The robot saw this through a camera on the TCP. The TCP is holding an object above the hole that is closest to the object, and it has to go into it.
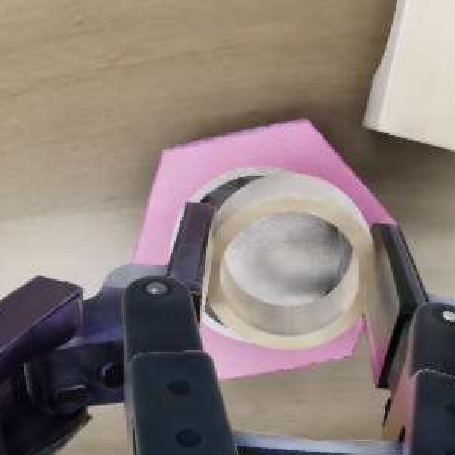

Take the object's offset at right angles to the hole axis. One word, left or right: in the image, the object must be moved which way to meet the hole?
left
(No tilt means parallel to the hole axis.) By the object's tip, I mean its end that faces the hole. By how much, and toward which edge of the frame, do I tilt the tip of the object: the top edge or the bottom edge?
12° toward the bottom edge
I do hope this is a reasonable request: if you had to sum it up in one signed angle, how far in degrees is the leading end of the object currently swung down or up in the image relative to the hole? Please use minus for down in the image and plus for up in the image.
+12°
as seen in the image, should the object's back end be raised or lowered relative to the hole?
it should be raised.
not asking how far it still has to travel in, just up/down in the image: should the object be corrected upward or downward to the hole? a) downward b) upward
a
